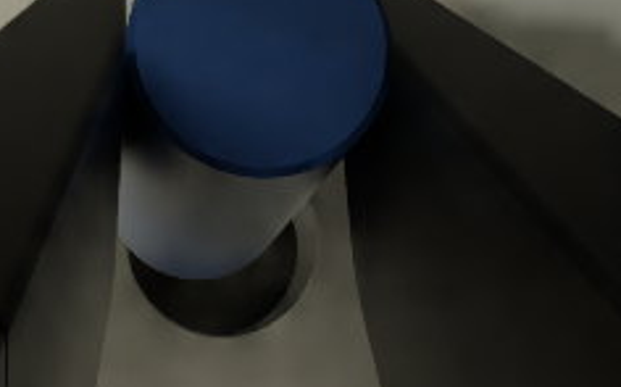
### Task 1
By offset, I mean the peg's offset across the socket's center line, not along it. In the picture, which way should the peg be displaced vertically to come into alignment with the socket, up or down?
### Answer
Down

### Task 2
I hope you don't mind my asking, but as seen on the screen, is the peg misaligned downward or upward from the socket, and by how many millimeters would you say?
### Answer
Upward, 4 mm

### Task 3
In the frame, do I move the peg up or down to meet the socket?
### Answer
down

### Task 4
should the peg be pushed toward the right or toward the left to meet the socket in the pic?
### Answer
toward the right

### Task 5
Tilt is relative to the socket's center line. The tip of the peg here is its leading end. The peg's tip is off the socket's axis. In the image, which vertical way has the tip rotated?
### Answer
Down

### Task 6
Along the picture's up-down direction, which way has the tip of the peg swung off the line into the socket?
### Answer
Downward
